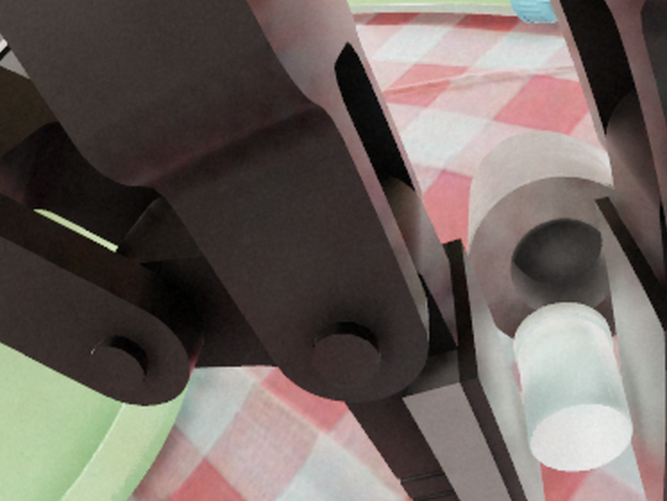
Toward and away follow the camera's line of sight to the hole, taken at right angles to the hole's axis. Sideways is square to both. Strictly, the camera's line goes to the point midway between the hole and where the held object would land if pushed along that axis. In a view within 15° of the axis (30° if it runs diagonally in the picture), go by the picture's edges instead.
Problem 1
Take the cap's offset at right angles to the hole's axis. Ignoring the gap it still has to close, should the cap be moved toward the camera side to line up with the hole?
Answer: Yes

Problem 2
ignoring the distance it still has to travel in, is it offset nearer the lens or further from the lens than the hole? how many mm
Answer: further from the lens, 9.4 mm

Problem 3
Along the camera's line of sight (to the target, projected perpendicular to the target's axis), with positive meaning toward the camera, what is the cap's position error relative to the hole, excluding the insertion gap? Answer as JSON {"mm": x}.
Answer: {"mm": -9.4}

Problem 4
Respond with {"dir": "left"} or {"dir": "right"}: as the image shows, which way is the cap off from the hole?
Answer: {"dir": "left"}

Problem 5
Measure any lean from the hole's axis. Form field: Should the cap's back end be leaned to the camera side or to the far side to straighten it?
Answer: The back end should be leaned 9° to the camera side.
